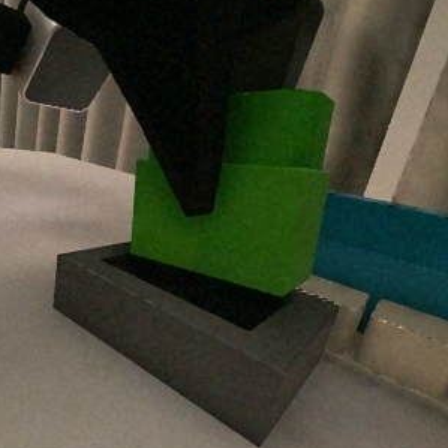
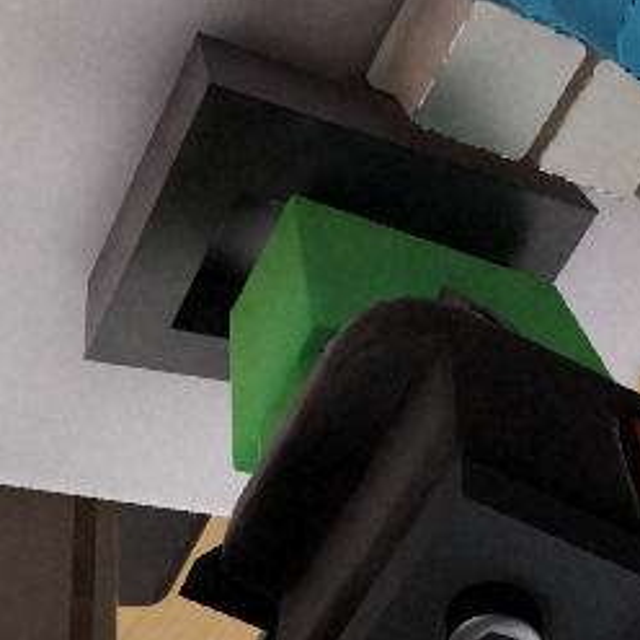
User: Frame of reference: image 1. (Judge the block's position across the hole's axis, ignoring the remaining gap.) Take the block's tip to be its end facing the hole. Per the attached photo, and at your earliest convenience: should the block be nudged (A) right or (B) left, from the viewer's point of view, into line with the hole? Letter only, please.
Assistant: B
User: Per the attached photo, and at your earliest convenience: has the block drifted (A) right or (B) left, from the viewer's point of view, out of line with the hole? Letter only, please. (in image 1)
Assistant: A
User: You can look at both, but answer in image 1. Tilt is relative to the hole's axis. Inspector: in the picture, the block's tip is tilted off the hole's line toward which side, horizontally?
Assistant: Right
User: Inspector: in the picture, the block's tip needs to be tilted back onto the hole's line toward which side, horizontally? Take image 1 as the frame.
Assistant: Left
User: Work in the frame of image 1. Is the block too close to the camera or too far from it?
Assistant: Too far
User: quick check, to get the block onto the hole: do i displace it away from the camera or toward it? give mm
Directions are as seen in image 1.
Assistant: toward the camera, 2.7 mm
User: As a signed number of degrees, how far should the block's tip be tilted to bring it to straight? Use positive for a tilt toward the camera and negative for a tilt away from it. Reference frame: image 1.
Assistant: -3°
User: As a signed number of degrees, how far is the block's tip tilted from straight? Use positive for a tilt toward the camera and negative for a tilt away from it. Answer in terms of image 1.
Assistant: +3°
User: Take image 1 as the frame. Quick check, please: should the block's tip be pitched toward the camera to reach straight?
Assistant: No
